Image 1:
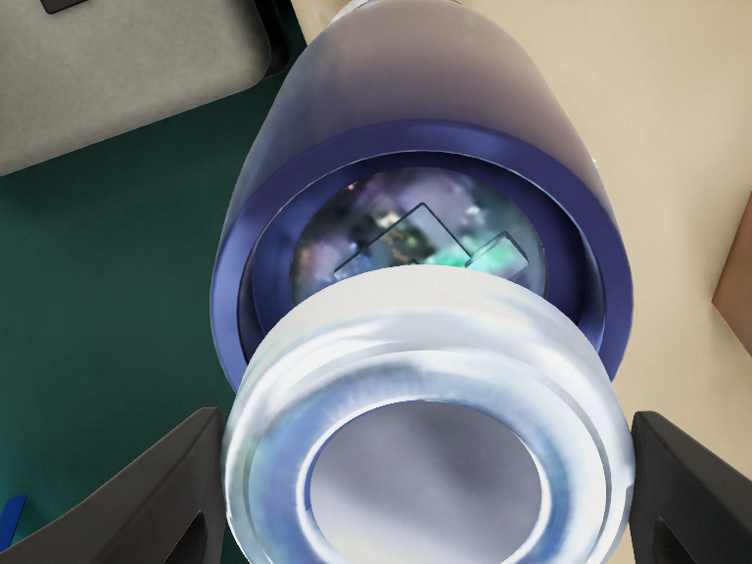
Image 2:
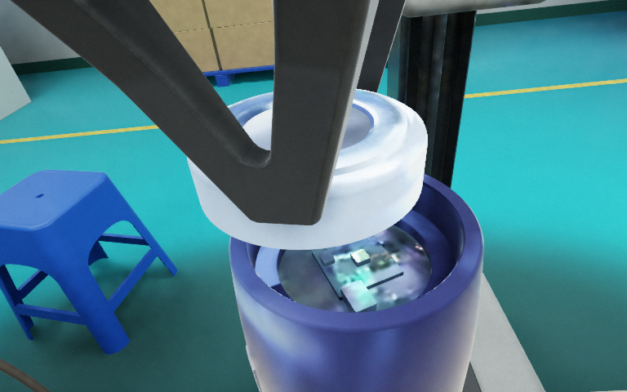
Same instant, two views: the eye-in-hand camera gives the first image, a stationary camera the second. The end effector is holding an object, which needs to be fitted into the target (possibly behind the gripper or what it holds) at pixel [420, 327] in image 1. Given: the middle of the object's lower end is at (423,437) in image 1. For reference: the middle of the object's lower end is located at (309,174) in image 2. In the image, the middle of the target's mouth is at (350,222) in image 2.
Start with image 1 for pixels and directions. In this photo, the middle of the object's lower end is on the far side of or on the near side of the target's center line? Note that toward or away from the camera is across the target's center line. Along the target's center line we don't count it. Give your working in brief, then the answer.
Image 1: leading end at (423,437), target at (420,327)
Image 2: leading end at (309,174), target at (350,222)
Let g be the gap along the axis, d the offset away from image 1's camera, and s the offset to the right in image 1
s ≈ -0.1 mm
In image 1 it looks 17.4 mm out along the axis: 0.5 g + 0.87 d = 17.4
In image 2 it looks 13.9 mm out along the axis: 0.77 g + 0.13 d - 0.63 s = 13.9
Solving: g = 16.2 mm, d = 10.7 mm
Answer: Far side

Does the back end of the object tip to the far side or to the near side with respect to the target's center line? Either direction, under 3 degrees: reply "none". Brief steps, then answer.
If it were straight, the object would be seen about 38° from end-on
It's seen about 36° from end-on
Its back end leans 38 - 36 = 2° to the near side, so its leading end points to the far side
Answer: none

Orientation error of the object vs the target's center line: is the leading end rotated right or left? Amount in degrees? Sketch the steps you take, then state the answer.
Leading end at (423,437)
10 mm back along its center line: (424,478)
If it were straight, that would be at (425,480)
The difference has a component of 0.8 px left
At about 6.81 px/mm, that's 0.8 / 6.81 = 0.1 mm
Its back end leans asin(0.1 / 10) = 1° that way, so its leading end points right
Answer: Right, 1 degree
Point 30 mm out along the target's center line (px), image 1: (424,436)
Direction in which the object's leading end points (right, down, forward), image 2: [0.07, 0.82, 0.58]
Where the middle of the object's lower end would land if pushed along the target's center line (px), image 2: (315,219)
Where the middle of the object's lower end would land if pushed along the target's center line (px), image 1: (421,380)

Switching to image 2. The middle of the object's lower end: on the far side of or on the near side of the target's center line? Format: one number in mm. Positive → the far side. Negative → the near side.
3.0

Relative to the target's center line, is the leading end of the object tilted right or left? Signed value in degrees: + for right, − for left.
-2
